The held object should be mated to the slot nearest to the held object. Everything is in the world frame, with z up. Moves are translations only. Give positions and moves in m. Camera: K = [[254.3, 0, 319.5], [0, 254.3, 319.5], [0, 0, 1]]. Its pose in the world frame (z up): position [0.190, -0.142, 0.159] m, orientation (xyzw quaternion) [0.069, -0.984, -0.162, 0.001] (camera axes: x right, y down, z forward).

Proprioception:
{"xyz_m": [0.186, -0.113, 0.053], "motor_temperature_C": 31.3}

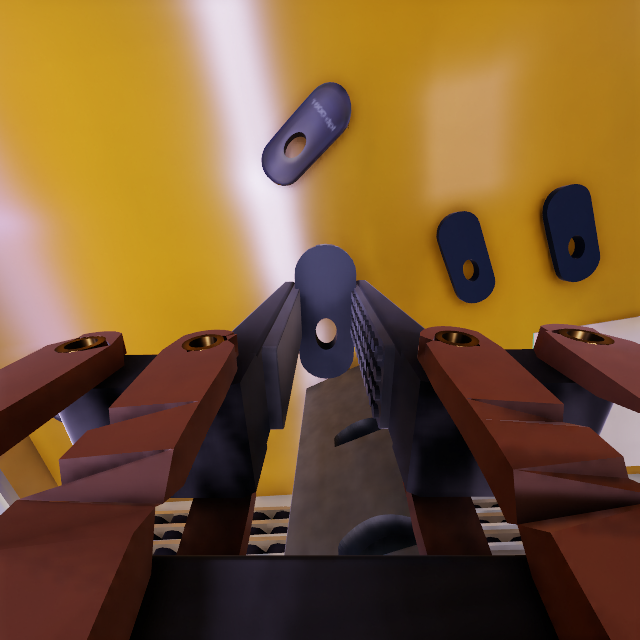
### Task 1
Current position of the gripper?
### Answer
[0.186, -0.113, 0.053]
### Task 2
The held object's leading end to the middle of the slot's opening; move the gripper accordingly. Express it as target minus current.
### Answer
[-0.021, 0.029, -0.002]
